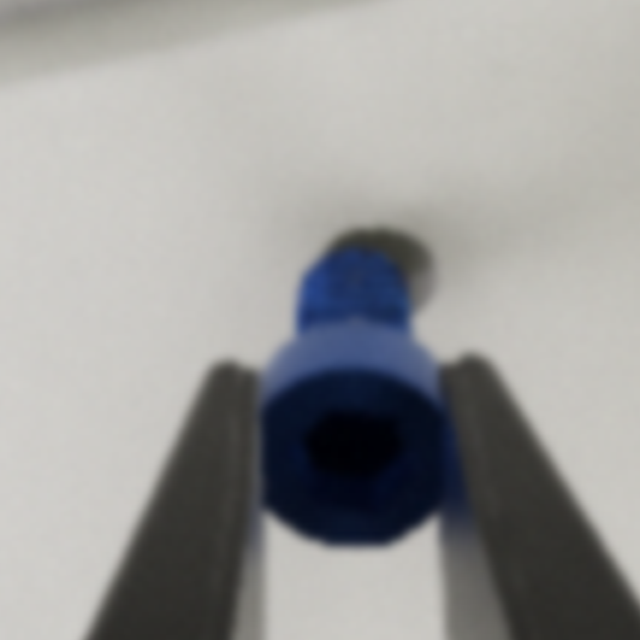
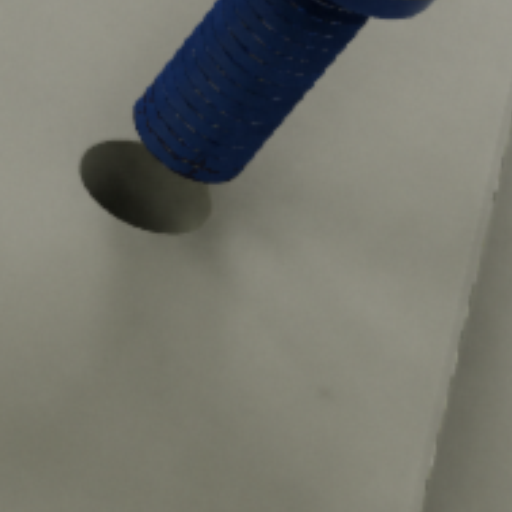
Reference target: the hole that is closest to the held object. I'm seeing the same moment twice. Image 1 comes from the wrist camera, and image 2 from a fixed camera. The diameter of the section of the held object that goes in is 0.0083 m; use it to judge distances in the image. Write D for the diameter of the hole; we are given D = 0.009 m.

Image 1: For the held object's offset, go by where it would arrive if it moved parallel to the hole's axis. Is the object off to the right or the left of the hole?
It's off to the left.

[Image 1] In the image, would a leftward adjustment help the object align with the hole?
No

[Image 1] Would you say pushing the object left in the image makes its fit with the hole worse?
Yes

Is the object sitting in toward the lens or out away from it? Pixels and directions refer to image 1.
in

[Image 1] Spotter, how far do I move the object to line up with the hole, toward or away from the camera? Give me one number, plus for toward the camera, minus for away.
-0.7 mm

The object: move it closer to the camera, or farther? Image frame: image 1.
Farther

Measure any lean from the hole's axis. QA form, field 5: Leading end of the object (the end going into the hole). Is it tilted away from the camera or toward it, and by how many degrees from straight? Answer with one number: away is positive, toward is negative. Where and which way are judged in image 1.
12°

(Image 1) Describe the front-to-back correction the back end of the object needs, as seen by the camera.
Leaning away from the camera
